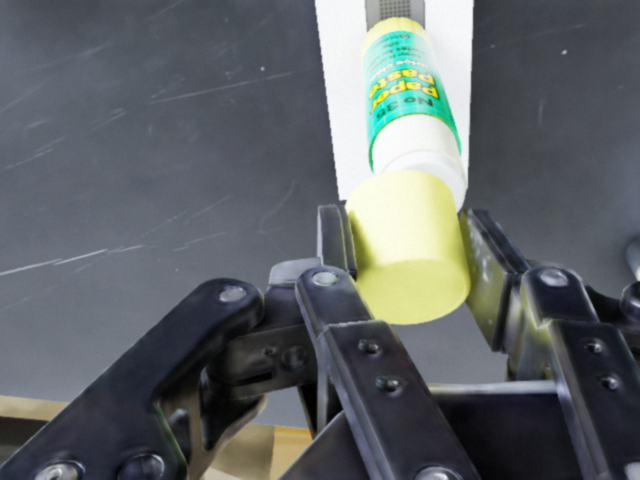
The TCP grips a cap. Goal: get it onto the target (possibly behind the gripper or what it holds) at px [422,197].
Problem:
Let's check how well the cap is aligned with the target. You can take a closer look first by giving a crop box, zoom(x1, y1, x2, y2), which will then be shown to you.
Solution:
zoom(290, 90, 510, 310)
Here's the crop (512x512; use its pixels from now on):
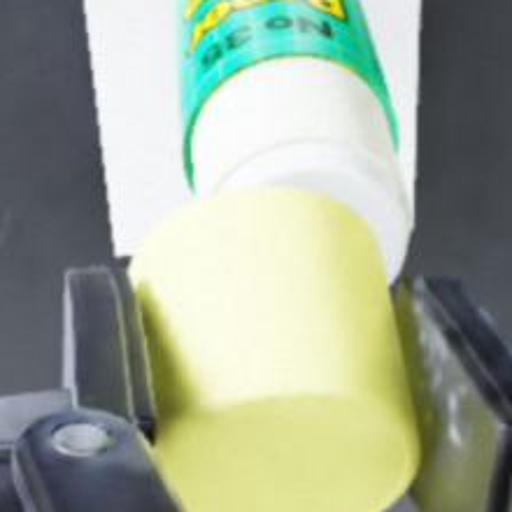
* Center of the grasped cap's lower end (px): [253, 276]
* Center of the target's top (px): [308, 251]
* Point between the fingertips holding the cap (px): [254, 349]
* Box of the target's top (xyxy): [209, 165, 409, 329]
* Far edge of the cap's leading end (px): [268, 354]
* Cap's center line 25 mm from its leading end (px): [277, 444]
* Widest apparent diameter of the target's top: 202 px
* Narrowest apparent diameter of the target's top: 160 px
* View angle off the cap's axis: 48°
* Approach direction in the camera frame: [0.02, -0.62, 0.78]
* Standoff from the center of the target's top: 8.2 mm
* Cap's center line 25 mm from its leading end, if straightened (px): [271, 412]
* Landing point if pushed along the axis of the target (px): [248, 238]
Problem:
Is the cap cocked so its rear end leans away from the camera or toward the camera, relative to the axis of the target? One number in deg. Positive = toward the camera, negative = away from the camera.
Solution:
-12
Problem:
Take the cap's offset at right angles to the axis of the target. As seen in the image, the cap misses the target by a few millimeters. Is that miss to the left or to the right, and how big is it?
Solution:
To the left, 7.0 mm
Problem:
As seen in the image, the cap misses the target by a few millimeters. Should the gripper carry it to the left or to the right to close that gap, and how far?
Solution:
To the right, 7.0 mm
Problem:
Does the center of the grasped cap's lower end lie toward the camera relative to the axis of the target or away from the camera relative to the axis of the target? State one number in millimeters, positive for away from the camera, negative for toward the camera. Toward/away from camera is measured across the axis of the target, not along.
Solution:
-3.4
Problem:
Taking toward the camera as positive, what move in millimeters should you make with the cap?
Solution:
-3.4 mm
